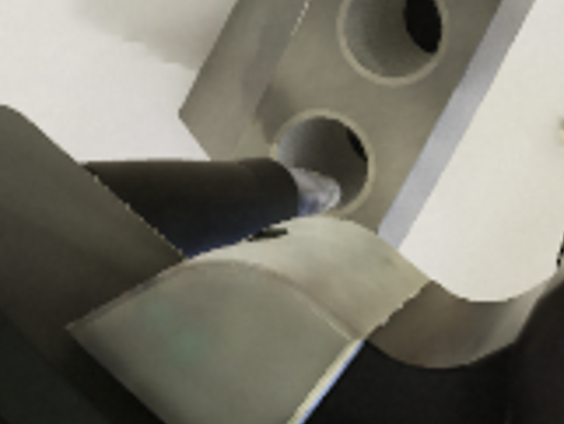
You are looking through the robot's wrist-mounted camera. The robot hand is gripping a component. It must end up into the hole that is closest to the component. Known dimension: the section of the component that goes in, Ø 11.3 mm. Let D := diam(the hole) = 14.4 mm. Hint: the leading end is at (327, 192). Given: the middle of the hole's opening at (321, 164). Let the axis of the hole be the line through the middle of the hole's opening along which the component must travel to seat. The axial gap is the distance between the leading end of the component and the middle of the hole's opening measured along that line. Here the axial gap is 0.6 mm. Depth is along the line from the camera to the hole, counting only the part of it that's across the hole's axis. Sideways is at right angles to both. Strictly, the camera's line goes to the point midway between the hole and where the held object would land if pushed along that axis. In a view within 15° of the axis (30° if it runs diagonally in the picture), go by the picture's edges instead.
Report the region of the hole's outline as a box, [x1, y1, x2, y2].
[276, 116, 367, 211]
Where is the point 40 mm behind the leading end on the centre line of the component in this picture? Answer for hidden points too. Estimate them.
(169, 210)
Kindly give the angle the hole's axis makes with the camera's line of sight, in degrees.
23 deg
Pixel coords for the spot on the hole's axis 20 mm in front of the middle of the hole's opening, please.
(267, 194)
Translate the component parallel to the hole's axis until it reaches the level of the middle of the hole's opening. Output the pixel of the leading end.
(329, 191)
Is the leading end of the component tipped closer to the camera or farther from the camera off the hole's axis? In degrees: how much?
0 deg
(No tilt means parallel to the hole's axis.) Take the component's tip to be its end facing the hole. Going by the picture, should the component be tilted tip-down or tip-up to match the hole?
tip-up
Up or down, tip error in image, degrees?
Down 11°
